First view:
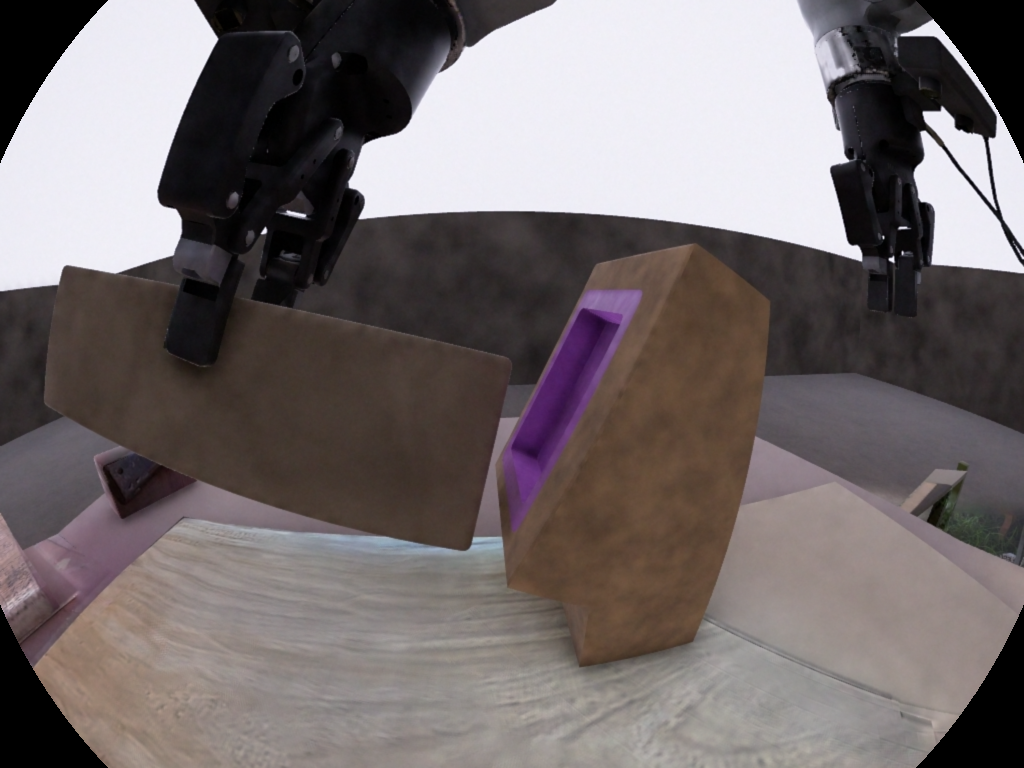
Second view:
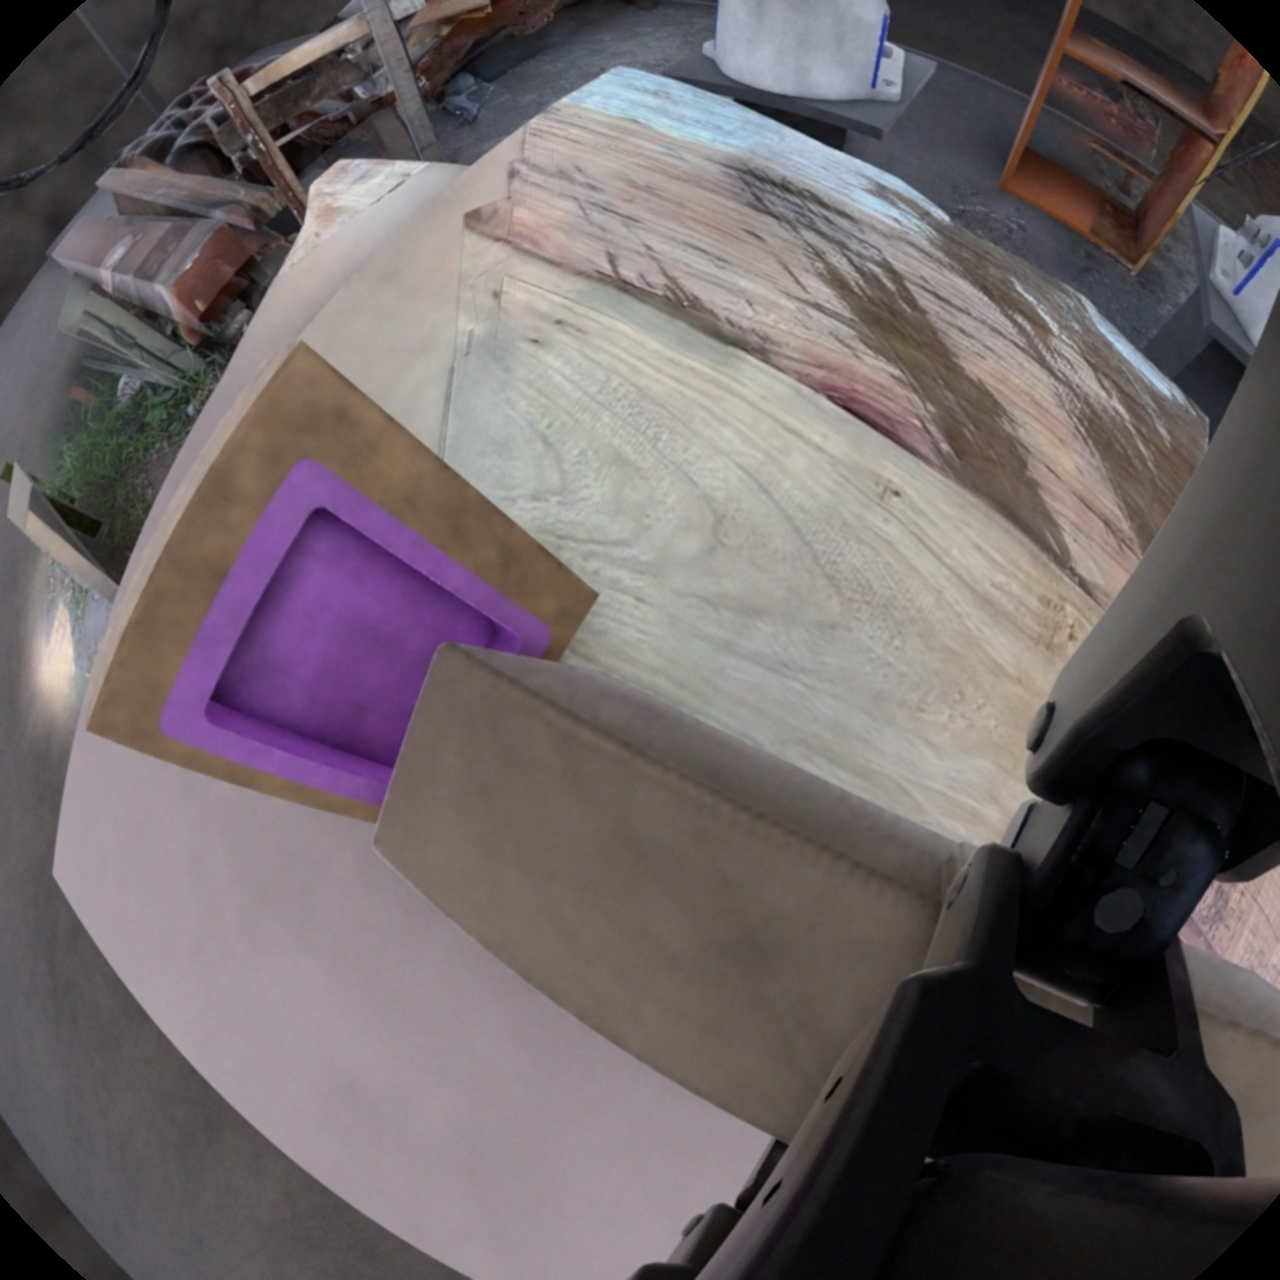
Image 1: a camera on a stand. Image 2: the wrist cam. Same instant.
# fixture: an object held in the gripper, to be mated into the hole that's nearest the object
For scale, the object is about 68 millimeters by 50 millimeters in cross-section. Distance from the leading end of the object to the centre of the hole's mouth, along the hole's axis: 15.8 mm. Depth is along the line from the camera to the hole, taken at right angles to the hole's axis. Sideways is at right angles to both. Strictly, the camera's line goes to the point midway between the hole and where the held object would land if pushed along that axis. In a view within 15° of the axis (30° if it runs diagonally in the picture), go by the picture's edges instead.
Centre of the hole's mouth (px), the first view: (557, 394)
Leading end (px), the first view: (483, 446)
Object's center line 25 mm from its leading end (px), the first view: (419, 433)
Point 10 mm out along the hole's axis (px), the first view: (533, 383)
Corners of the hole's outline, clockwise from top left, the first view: (581, 307), (625, 314), (522, 506), (510, 447)
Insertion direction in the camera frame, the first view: [0.90, 0.41, 0.17]
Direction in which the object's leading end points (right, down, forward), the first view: [0.96, 0.22, 0.18]
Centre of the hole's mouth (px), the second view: (377, 674)
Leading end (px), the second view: (496, 746)
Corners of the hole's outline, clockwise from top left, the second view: (317, 500), (525, 639), (431, 798), (199, 719)
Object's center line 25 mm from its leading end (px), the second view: (573, 797)
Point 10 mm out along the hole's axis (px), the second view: (395, 692)
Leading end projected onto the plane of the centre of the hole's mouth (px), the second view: (463, 718)
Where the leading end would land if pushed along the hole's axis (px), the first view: (520, 461)

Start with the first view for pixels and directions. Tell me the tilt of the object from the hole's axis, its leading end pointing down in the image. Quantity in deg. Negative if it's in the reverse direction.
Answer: -11

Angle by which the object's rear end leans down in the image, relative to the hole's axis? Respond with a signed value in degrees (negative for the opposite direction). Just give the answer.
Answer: 11

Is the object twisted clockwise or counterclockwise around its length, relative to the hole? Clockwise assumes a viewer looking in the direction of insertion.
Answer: Counterclockwise

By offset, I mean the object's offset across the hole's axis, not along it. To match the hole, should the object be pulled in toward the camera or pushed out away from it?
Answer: Pulled in

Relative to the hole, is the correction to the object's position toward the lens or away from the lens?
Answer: Toward the lens

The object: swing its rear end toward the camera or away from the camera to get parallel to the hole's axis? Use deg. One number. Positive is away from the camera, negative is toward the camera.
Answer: 0

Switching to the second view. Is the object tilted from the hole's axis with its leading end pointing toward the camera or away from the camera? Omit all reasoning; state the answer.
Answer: Toward
